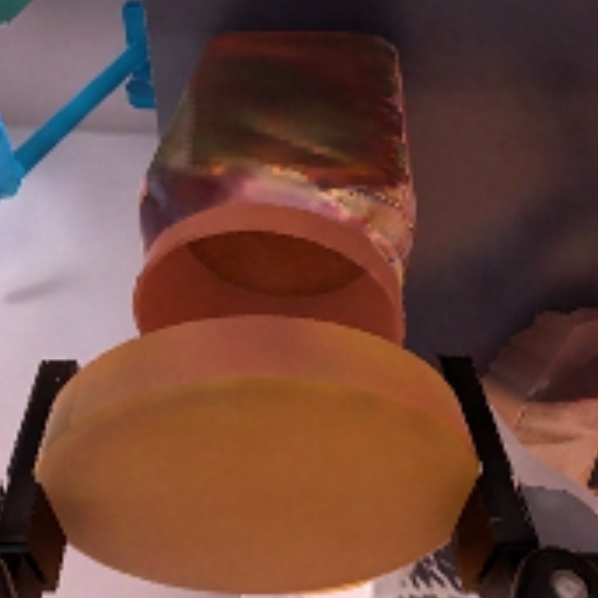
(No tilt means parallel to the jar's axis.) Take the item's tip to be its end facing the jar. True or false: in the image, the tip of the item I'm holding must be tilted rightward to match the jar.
True
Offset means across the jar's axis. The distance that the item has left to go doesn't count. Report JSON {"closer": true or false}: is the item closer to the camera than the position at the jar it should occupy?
{"closer": true}
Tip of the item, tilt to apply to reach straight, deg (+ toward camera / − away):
2°
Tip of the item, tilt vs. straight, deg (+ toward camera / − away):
-2°
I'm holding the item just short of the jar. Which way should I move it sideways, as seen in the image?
Left.
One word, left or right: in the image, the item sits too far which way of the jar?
right
